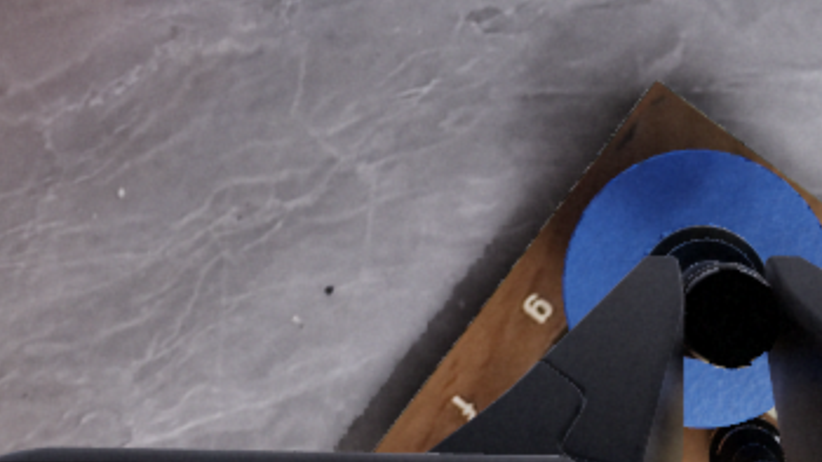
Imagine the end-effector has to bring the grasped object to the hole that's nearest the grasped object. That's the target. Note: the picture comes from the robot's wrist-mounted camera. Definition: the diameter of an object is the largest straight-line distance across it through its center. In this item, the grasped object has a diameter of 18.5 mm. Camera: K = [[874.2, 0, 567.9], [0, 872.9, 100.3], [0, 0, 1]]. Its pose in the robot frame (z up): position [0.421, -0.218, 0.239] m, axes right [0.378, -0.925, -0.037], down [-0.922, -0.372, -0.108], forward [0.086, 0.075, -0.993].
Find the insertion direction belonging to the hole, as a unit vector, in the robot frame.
[0.00, 0.00, -1.00]
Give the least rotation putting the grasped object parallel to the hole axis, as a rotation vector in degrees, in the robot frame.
[0, 0, 0]
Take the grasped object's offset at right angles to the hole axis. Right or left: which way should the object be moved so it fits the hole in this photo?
right
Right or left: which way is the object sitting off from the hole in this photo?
left
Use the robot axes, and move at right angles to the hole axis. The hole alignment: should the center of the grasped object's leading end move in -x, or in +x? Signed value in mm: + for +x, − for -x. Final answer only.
-0.9
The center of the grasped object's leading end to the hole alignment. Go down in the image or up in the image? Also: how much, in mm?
Down, 1.9 mm
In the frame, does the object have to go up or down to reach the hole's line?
It has to go down in the frame.
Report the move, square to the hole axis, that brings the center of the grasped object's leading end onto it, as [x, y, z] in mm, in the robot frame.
[-0.9, -2.9, 0.0]
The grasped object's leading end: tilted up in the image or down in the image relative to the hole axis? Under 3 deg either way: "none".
none
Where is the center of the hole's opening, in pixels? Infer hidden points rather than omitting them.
(699, 286)
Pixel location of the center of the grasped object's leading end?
(702, 290)
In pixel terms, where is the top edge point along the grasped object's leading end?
(701, 224)
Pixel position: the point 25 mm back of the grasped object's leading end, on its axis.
(726, 314)
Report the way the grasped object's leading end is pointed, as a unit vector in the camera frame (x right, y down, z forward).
[0.04, 0.11, 0.99]
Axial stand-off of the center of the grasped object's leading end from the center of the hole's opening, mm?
Unclear when looking along the axis: about 21 to 38 mm. A side view would settle it.
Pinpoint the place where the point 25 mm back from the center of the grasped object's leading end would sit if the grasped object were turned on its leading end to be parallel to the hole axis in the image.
(727, 314)
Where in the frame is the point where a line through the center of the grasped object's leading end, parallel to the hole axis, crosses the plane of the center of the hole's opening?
(685, 274)
